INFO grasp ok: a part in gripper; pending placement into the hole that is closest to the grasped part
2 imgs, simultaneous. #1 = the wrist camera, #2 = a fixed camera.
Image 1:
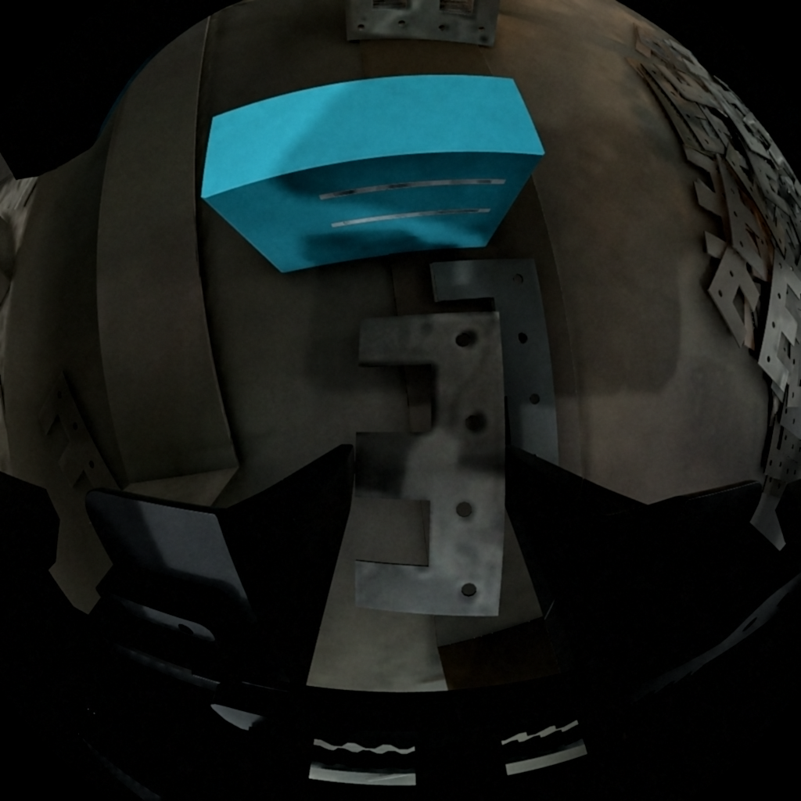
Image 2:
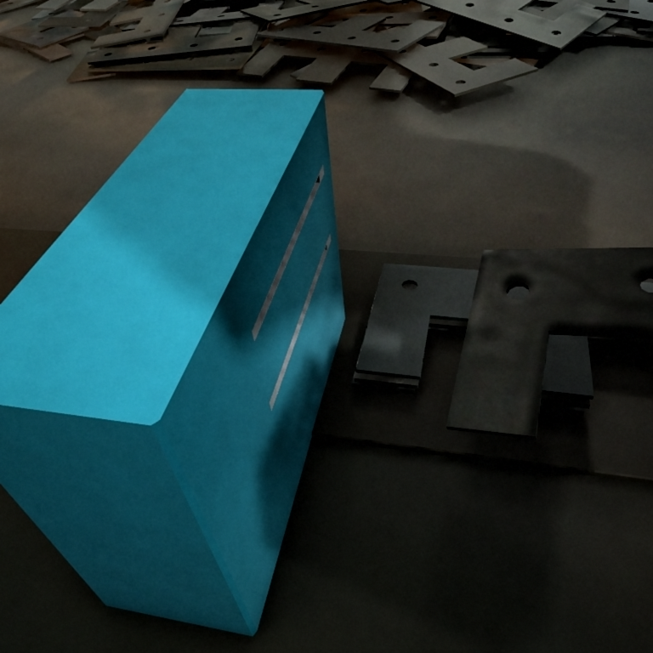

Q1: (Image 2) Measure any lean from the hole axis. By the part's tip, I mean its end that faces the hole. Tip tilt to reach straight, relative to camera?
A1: 14° toward the camera.
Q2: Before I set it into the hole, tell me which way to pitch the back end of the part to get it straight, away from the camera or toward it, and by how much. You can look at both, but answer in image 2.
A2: Away from the camera by 14°
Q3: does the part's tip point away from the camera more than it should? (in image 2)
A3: yes
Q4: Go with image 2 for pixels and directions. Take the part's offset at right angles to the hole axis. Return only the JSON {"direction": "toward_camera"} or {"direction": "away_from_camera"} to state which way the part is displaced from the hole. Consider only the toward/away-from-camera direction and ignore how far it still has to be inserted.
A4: {"direction": "away_from_camera"}
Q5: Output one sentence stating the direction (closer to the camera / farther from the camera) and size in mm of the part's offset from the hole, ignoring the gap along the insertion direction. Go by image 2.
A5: The part is 3 mm farther from the camera.
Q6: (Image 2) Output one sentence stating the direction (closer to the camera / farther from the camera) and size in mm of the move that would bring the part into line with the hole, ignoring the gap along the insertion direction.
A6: Move it 3 mm closer to the camera.
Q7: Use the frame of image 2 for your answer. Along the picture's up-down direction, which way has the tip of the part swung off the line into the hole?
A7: Downward
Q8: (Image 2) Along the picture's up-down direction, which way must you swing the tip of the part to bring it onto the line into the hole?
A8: Upward
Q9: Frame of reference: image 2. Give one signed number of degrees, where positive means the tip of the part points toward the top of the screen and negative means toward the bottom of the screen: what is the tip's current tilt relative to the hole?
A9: -3
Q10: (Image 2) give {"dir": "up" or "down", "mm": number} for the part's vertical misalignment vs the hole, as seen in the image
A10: {"dir": "down", "mm": 2}
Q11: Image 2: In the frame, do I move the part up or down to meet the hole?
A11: up
